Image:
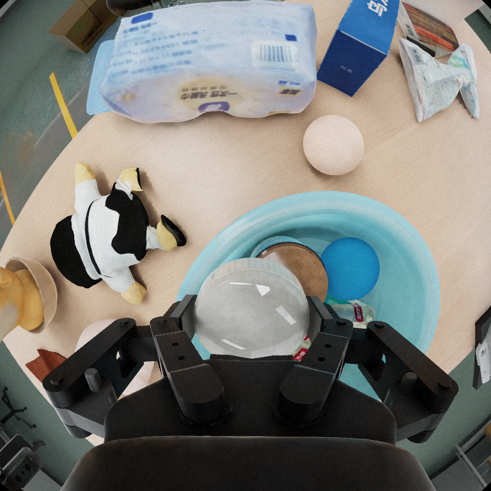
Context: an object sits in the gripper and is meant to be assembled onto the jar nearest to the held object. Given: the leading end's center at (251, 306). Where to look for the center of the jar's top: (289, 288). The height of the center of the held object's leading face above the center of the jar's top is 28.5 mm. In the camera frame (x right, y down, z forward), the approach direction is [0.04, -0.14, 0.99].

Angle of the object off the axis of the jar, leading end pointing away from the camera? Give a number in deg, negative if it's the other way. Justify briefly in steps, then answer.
If it were straight, the object would be seen about 23° from end-on
It's seen about 34° from end-on
Its rear end leans 34 - 23 = 11° farther from the camera, so its leading end points closer to the camera
Final answer: -11
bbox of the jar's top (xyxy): [249, 248, 328, 324]
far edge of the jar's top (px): (295, 323)
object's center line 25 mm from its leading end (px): (251, 331)
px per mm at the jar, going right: 1.3
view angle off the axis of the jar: 20°
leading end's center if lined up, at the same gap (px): (295, 301)
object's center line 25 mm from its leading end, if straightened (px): (250, 324)
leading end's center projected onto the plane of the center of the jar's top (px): (251, 292)
